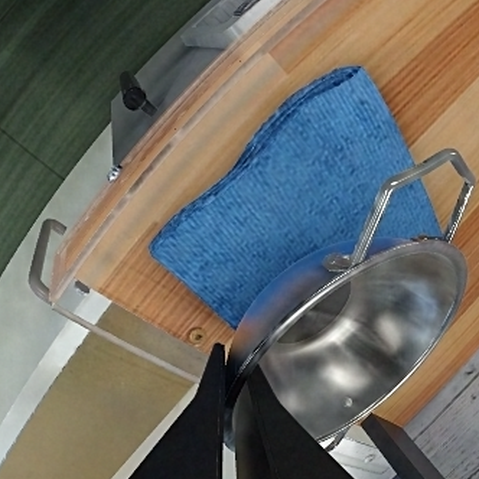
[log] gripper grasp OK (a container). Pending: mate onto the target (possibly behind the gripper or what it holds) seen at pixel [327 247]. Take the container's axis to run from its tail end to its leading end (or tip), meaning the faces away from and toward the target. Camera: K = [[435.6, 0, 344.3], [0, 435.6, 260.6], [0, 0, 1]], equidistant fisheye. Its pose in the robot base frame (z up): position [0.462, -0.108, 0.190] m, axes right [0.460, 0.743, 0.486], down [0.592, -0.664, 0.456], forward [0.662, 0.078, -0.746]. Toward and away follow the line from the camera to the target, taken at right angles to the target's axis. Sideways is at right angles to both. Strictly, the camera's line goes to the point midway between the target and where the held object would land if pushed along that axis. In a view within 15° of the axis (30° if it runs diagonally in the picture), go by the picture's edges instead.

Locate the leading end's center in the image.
[309, 307]

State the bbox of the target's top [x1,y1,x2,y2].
[138, 61, 455, 384]

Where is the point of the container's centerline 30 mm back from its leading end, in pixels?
[360, 368]

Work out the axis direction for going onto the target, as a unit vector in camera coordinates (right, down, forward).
[-0.49, -0.46, 0.75]

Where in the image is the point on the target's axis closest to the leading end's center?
[361, 279]

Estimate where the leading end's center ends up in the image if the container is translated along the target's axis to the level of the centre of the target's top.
[281, 270]

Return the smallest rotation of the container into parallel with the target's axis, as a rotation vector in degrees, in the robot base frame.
[-1, -14, 0]

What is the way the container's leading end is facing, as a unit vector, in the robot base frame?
[-0.24, 0.01, -0.97]

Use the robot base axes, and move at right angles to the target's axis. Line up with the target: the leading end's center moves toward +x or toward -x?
+x

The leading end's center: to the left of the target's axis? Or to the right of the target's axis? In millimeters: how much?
left, 20.4 mm

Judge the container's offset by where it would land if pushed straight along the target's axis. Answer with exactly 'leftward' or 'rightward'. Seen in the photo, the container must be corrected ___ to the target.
rightward

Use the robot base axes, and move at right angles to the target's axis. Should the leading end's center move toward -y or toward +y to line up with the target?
+y

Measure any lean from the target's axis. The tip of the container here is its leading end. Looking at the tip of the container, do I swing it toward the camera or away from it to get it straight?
Away
